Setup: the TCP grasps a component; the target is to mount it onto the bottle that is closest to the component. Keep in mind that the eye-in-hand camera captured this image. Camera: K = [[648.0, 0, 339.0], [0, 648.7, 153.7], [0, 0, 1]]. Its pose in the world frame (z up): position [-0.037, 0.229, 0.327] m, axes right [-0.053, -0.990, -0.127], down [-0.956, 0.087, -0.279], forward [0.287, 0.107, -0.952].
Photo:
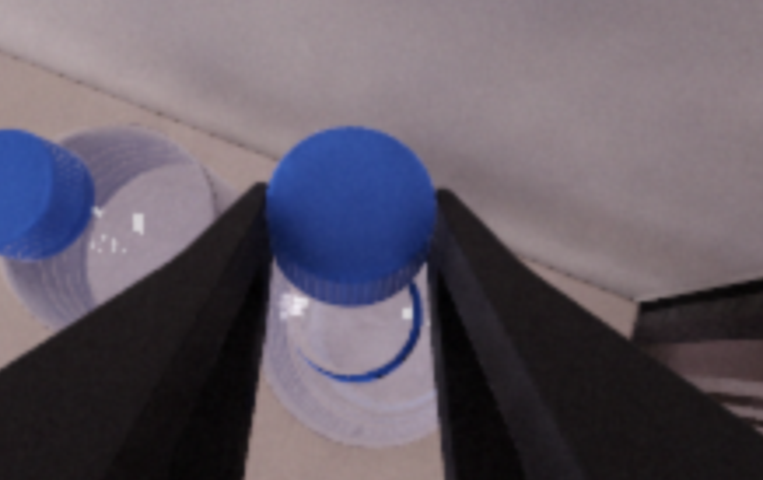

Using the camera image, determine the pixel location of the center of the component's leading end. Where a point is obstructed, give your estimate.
(350, 226)
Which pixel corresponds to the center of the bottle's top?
(348, 308)
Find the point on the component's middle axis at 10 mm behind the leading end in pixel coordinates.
(350, 204)
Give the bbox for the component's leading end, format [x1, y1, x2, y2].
[268, 154, 431, 308]
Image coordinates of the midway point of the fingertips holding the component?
(351, 211)
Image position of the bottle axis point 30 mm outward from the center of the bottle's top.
(326, 299)
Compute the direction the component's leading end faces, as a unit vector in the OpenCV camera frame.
[0.00, 0.47, 0.88]
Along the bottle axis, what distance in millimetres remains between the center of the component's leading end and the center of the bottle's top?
Can't tell exactly from nearly end-on: roughly 13 to 27 mm. A look from the side would help.
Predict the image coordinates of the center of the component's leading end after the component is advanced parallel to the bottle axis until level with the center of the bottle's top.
(360, 242)
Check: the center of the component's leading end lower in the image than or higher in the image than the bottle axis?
Higher
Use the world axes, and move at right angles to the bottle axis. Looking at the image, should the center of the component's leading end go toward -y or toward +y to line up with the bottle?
+y
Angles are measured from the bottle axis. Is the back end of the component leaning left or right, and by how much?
Right, 7°
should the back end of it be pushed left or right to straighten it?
left
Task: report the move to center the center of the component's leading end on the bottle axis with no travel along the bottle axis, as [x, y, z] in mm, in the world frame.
[-13.4, 3.2, 0.0]
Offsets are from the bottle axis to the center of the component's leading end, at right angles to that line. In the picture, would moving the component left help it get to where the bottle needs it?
Yes
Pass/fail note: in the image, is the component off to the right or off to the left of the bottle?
Off to the right
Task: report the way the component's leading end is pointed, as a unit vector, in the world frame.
[-0.20, 0.13, -0.97]
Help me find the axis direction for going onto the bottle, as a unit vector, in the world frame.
[0.00, 0.00, -1.00]
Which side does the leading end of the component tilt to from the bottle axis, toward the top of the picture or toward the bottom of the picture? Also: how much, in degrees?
12° down
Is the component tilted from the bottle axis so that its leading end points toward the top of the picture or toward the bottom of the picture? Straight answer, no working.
Down
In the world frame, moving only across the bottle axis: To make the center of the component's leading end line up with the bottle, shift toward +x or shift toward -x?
-x
